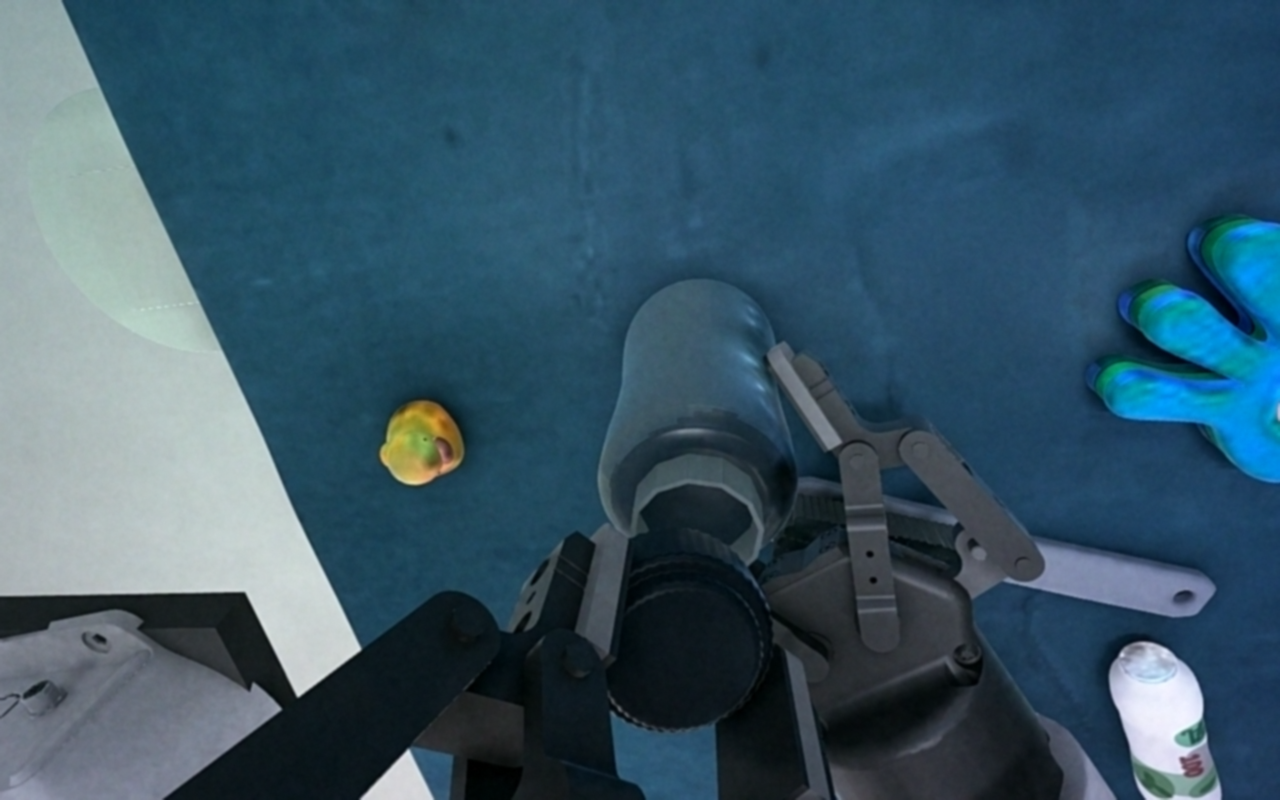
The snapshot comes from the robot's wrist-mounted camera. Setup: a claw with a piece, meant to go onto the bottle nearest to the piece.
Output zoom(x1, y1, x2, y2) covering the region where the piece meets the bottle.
zoom(480, 380, 900, 800)
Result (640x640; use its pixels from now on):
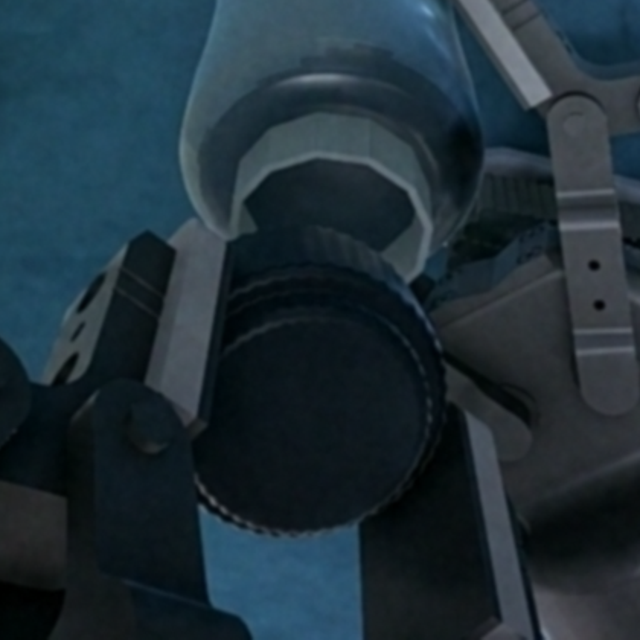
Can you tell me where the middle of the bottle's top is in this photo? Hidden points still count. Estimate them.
(328, 235)
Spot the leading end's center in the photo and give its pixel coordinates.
(288, 352)
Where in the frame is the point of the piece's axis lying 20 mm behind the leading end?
(305, 425)
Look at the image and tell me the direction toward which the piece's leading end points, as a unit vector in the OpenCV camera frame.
[-0.08, -0.18, 0.98]
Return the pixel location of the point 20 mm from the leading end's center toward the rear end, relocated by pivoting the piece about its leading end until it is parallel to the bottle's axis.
(279, 462)
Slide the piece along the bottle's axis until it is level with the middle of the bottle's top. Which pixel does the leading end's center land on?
(297, 231)
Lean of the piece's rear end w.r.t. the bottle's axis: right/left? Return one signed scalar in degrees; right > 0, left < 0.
9
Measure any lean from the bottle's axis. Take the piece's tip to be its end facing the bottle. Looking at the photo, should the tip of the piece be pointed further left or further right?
It should be pointed further right.
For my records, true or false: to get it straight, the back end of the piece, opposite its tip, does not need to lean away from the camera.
False
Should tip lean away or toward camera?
toward
